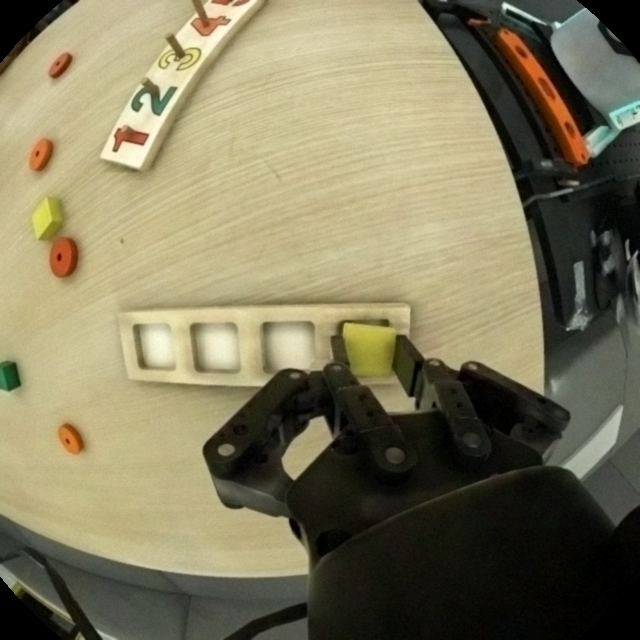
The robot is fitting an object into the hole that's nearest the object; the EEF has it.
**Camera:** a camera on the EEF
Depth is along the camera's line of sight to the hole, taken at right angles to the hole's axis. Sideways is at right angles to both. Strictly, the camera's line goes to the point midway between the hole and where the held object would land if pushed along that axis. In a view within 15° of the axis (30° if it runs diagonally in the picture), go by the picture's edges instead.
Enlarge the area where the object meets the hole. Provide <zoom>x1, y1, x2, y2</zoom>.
<zoom>290, 300, 400, 410</zoom>
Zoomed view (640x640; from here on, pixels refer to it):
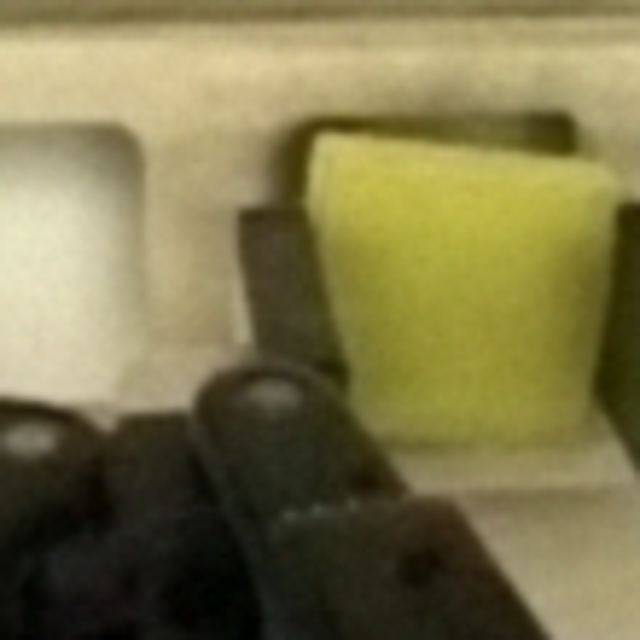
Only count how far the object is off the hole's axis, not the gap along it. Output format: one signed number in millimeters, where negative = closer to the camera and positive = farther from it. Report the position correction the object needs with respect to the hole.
2
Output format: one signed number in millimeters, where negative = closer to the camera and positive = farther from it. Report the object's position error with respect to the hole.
-2
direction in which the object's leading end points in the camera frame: [-0.05, -0.22, 0.97]
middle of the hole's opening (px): (440, 272)
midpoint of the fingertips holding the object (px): (447, 285)
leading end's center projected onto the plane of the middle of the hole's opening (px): (427, 257)
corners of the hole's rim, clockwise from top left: (282, 116), (598, 111), (584, 416), (282, 427)
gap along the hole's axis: 9 mm
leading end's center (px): (439, 277)
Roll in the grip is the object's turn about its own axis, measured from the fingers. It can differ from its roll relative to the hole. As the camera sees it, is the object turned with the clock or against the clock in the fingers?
with
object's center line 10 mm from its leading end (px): (459, 308)
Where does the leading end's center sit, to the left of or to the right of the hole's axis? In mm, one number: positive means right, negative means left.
0
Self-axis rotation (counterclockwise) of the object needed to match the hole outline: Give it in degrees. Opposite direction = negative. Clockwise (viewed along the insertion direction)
7.9
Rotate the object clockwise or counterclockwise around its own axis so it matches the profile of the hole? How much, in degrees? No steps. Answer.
counterclockwise, 7.9°
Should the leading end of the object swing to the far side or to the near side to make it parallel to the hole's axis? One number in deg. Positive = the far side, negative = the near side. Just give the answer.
3.8
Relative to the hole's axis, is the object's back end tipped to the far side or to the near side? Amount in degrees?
far side, 3.8°
